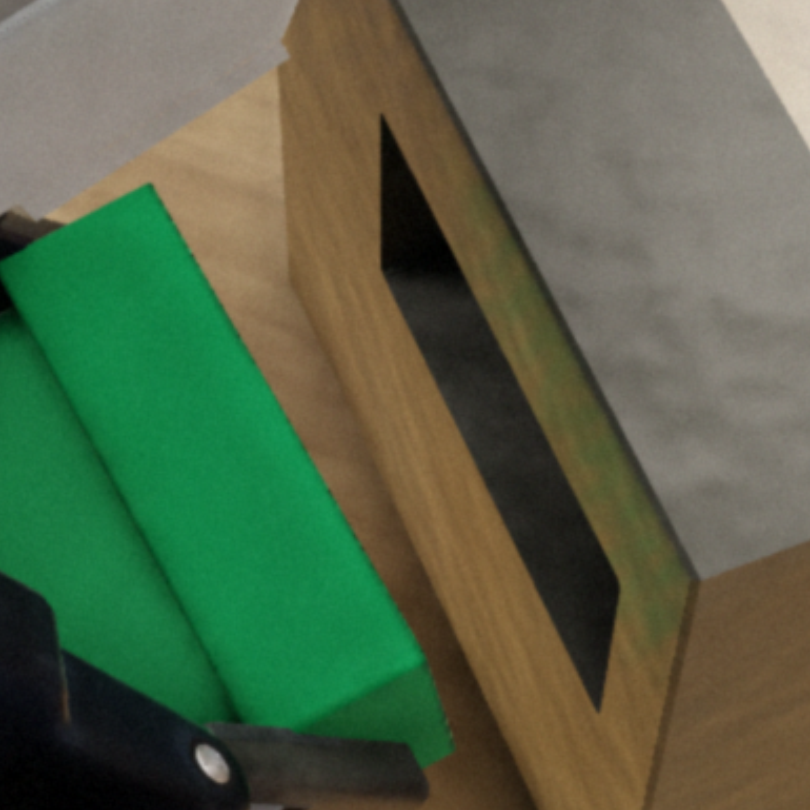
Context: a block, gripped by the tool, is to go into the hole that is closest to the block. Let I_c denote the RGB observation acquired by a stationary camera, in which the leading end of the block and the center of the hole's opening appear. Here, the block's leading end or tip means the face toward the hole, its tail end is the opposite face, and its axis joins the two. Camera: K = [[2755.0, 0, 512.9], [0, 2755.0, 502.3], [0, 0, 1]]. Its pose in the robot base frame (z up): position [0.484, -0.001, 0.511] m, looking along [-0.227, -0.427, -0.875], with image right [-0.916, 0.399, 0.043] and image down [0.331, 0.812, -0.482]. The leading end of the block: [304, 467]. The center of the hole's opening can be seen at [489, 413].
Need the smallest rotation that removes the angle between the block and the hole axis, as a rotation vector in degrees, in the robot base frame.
[0, -9, -5]

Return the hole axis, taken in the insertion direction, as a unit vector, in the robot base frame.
[-1.00, 0.00, 0.00]

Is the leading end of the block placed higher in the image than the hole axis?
Yes

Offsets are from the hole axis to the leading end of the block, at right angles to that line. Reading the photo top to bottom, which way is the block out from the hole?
Toward the top

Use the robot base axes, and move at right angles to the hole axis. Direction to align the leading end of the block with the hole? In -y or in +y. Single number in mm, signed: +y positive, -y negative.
0

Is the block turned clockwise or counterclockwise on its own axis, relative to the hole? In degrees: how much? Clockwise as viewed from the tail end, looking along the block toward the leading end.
3 degrees clockwise

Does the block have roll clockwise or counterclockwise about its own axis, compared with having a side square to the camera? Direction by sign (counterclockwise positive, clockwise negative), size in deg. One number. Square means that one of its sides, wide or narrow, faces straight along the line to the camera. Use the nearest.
+25

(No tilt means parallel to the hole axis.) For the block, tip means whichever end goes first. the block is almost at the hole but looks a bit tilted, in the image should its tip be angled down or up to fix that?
its tip should be angled down.

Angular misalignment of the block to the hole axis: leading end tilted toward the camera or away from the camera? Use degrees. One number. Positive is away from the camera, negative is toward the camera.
-6
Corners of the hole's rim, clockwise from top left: [380, 108], [621, 584], [599, 717], [380, 271]
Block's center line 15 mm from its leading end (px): [181, 534]
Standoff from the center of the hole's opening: 22 mm
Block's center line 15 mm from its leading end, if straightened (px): [173, 513]
